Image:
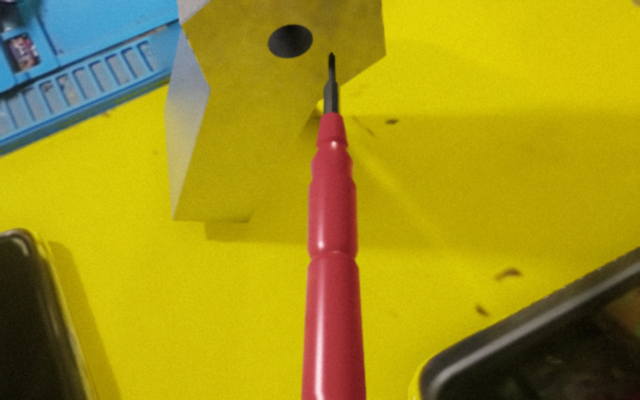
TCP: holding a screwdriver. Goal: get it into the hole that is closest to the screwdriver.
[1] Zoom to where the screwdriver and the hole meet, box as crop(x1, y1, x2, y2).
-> crop(260, 0, 440, 180)
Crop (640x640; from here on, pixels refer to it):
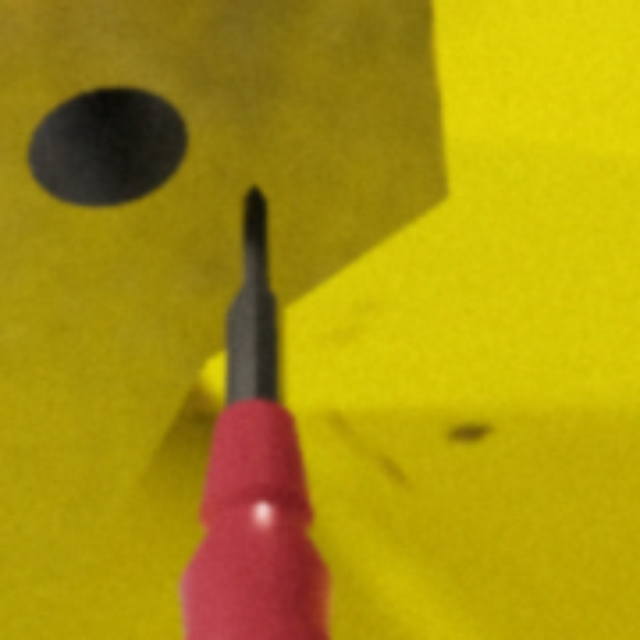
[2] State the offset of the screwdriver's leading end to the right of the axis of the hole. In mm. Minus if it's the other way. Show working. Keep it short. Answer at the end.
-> Leading end at [254, 184], hole at [108, 149]
Gap along the axis ≈ 2.0 mm
Pushed straight in, it lands at [248, 162]
Its miss has a component of 133.3 px right
Scale that way ≈ 15.21 px/mm
Offset = 133.3 / 15.21 = 8.8 mm
Answer: 8.8
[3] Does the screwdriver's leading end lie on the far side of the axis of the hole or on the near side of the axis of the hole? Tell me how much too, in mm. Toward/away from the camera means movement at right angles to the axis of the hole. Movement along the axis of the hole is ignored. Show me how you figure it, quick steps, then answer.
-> Leading end at [254, 184], hole at [108, 149]
Gap along the axis ≈ 2.0 mm
Pushed straight in, it lands at [248, 162]
Its miss has a component of 48.0 px to the far side
Scale that way ≈ 10.95 px/mm
Offset = 48.0 / 10.95 = 4.4 mm
Answer: 4.4 mm to the far side
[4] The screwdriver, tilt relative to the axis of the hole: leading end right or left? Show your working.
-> Leading end at [254, 184]
30 mm back along its center line: [256, 559]
If it were straight, that would be at [352, 547]
The difference has a component of 95.3 px left
At about 16.88 px/mm, that's 95.3 / 16.88 = 5.6 mm
Its rear end leans asin(5.6 / 30) = 11° that way, so its leading end points right
Answer: Right
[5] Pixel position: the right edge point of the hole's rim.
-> [187, 128]
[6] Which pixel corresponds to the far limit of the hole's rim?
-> [124, 204]
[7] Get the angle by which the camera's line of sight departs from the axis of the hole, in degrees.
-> 45
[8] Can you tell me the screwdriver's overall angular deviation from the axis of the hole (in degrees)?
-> 11
